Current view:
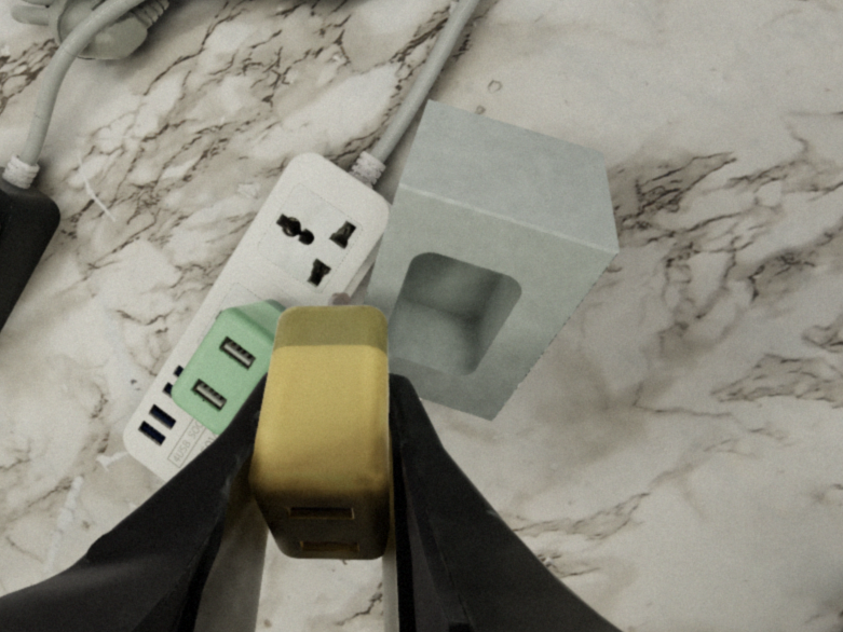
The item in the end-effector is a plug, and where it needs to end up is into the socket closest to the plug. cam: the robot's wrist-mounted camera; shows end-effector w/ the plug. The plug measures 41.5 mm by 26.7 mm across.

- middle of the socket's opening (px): [445, 320]
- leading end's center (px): [342, 309]
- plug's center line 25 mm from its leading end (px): [336, 381]
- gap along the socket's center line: 4.9 mm
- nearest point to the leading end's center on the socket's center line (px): [443, 332]
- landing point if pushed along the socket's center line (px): [346, 297]
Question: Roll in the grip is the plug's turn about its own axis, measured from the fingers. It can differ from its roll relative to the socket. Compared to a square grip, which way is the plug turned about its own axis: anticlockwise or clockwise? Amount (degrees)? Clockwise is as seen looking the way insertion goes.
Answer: 6° anticlockwise
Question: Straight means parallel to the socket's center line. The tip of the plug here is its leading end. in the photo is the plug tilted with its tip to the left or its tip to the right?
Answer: left
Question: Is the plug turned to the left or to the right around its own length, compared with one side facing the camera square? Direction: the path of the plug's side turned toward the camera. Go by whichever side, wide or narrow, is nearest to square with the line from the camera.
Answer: left
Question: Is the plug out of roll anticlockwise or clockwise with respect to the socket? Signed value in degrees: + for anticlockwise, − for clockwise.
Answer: 14
